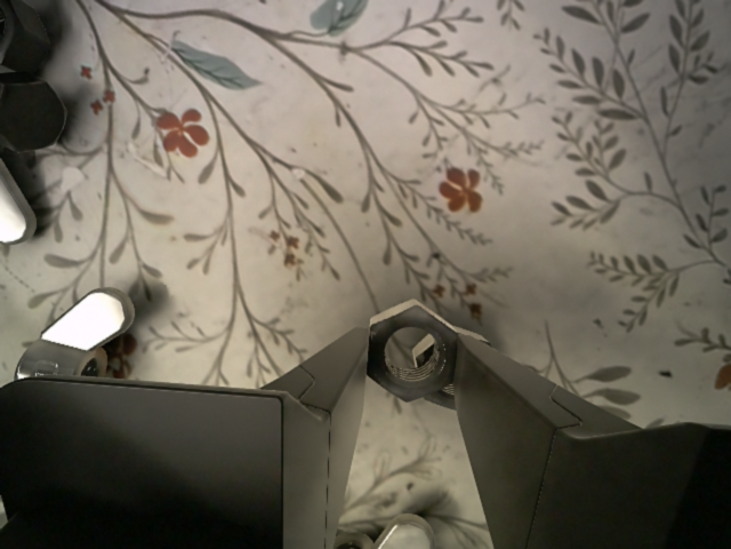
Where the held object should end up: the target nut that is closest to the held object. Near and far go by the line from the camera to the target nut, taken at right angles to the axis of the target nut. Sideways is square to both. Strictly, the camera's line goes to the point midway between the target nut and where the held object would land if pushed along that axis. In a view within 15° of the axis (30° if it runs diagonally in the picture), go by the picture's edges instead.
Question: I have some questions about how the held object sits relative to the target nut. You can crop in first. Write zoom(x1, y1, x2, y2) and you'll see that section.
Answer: zoom(290, 200, 570, 480)
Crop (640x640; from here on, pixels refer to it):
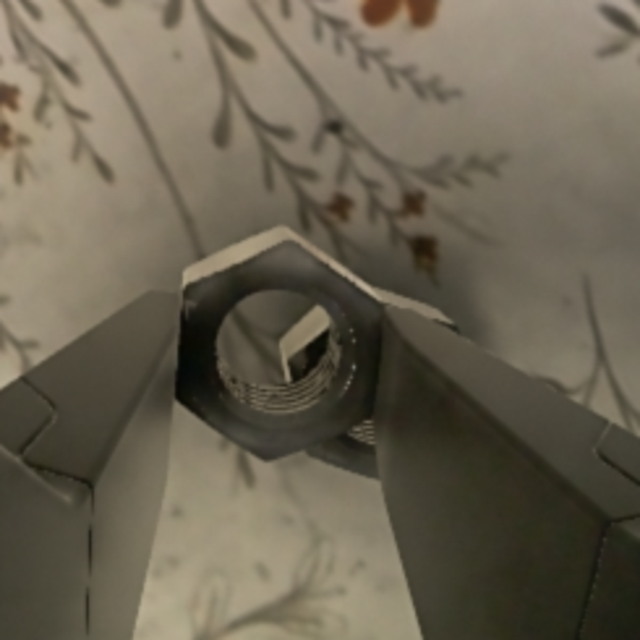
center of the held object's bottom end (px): (270, 326)
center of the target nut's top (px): (383, 394)
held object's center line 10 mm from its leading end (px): (277, 350)
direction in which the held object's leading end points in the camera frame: [0.02, -0.10, 0.99]
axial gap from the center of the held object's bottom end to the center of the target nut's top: 4 mm
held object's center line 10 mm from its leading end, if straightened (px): (279, 348)
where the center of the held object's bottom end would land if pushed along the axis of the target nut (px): (267, 318)
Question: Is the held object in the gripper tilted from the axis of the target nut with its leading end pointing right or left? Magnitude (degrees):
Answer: right, 1°
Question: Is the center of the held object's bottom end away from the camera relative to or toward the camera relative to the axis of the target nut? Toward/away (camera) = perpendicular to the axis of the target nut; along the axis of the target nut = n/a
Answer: toward
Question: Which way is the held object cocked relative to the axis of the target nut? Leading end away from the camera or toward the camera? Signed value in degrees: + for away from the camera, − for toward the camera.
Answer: 0
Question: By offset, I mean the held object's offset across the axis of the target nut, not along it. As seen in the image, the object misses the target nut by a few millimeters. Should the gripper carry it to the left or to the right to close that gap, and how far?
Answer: To the right, 8 mm
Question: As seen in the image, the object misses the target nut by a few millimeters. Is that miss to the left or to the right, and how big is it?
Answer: To the left, 8 mm
